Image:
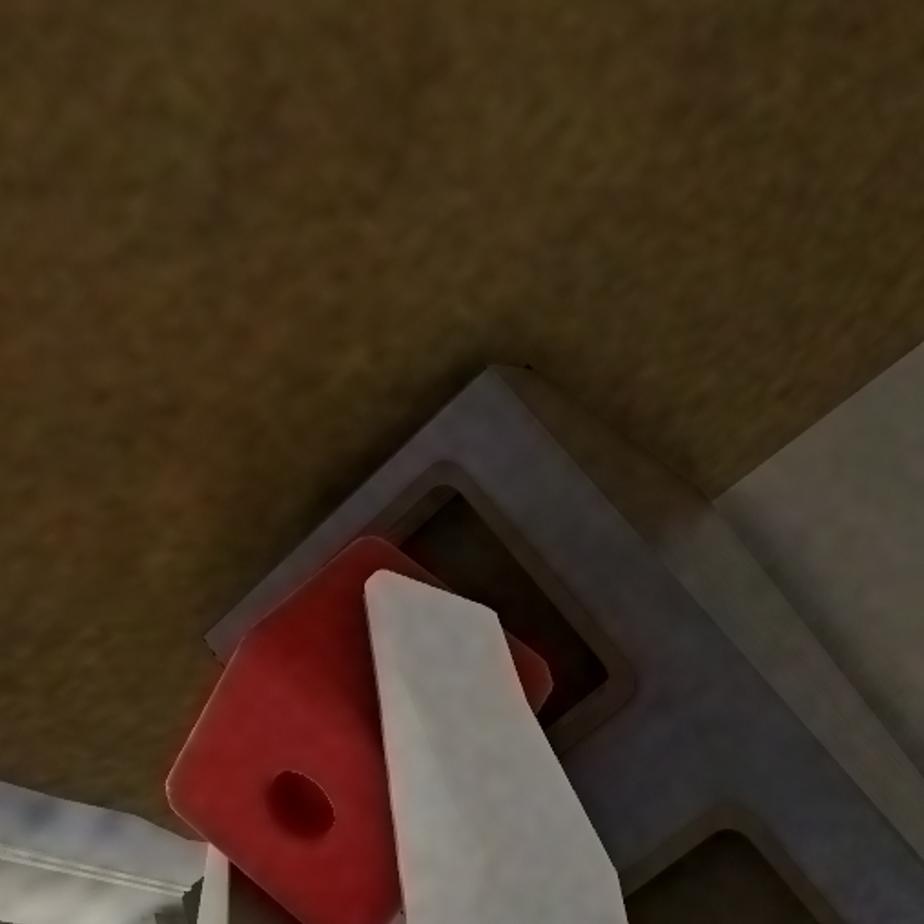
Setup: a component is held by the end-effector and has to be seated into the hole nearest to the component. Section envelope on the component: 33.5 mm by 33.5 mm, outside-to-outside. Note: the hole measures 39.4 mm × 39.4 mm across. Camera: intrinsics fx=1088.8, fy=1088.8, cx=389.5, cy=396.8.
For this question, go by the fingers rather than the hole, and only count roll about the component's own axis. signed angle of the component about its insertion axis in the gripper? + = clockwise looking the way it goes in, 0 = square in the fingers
-11°
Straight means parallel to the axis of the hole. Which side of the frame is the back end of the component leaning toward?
Left
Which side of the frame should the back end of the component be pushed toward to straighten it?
Right
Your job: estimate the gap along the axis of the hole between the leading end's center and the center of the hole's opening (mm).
10 mm
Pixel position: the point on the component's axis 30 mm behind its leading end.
(312, 791)
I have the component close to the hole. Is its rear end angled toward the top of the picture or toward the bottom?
Bottom
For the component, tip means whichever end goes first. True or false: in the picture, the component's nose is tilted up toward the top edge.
True
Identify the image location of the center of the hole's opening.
(436, 655)
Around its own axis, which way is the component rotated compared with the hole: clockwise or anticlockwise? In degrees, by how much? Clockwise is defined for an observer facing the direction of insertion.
Anticlockwise, 12 deg
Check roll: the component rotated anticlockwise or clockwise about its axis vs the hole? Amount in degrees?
Anticlockwise, 12 deg
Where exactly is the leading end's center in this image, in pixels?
(414, 671)
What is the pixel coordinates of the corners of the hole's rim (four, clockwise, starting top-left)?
(276, 632), (446, 475), (618, 681), (427, 835)
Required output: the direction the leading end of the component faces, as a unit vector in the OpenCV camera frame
[0.44, -0.27, 0.86]
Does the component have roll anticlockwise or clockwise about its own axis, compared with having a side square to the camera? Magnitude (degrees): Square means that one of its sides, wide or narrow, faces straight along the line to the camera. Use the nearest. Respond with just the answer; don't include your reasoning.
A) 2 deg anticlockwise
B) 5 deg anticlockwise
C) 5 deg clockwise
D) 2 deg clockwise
B
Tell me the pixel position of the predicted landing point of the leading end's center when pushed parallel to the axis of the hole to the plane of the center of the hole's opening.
(437, 656)
